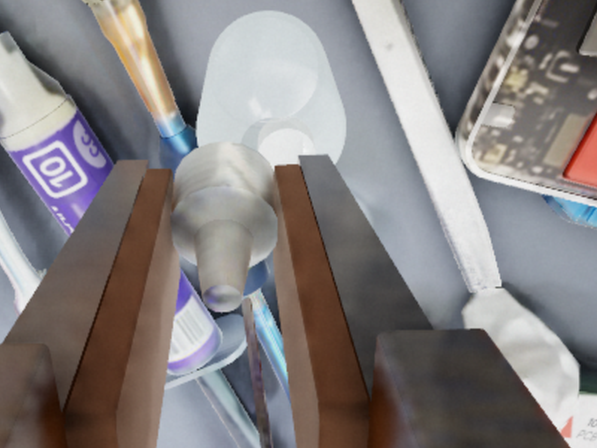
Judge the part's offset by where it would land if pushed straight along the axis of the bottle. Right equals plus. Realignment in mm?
9.0 mm
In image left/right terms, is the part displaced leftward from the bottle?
Yes
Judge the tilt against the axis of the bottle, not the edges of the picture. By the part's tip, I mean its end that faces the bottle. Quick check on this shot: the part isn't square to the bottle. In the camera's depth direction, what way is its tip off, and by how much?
Toward the camera, 11°
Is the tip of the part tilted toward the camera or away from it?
toward
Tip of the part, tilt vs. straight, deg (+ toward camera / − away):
11°
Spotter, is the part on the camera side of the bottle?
Yes
